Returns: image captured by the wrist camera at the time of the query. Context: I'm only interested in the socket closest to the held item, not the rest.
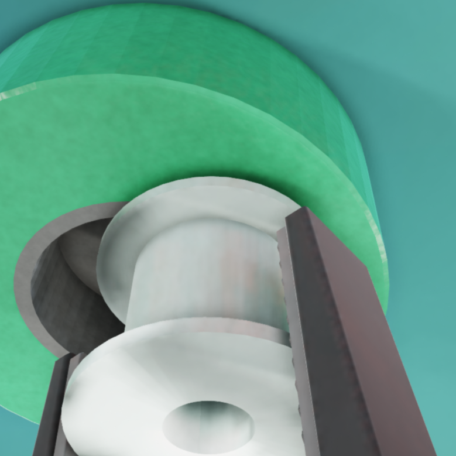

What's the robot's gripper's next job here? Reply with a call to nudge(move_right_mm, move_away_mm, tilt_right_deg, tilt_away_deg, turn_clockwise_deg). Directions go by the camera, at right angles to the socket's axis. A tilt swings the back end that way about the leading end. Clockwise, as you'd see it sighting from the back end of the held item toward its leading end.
nudge(-14.8, 16.7, -3, -2, 0)
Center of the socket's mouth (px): (141, 305)
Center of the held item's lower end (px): (214, 270)
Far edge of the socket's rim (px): (132, 376)
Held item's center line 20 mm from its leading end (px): (212, 341)
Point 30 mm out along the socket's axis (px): (118, 410)
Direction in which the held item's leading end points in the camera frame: [-0.02, -0.65, 0.76]
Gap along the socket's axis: 3 mm
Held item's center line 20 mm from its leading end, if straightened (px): (207, 337)
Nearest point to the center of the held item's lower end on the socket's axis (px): (139, 314)
